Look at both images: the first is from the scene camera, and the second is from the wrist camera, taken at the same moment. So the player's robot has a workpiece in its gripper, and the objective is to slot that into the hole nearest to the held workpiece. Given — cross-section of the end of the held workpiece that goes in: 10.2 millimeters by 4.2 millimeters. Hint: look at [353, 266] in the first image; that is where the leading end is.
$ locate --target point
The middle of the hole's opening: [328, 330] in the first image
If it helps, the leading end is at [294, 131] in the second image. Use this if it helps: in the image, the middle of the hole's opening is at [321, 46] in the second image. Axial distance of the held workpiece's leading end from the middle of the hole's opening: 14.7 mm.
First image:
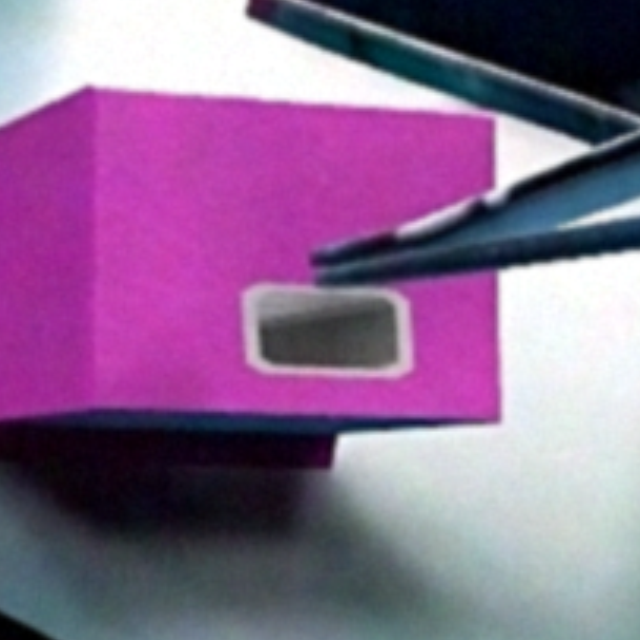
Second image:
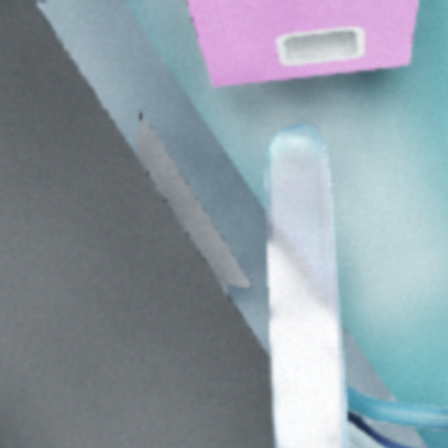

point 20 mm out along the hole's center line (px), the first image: [457, 310]
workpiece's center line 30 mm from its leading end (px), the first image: [579, 212]
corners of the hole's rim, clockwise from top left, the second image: [283, 37], [357, 28], [357, 55], [286, 63]
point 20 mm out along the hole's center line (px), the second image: [329, 174]
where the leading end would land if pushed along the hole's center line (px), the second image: [287, 34]
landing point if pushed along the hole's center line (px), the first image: [266, 284]
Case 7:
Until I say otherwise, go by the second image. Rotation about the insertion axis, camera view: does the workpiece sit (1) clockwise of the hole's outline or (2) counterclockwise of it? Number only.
2
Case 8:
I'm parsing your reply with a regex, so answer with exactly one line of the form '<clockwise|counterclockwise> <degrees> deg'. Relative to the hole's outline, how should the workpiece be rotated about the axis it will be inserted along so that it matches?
clockwise 9 deg
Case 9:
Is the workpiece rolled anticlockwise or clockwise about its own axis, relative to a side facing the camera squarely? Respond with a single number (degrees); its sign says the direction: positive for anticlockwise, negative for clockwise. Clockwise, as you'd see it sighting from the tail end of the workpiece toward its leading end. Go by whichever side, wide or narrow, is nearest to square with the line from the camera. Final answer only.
11
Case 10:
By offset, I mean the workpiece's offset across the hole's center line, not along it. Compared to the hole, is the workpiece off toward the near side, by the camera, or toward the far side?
Toward the near side, 3 mm.
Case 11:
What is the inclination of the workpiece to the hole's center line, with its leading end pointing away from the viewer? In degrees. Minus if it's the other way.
1
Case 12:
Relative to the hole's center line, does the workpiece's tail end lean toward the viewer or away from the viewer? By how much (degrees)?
toward, 1°
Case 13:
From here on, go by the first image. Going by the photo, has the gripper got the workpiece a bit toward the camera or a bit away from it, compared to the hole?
A bit toward the camera, 4 mm.
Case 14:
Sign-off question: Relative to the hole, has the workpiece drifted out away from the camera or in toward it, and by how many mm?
In toward the camera, 4 mm
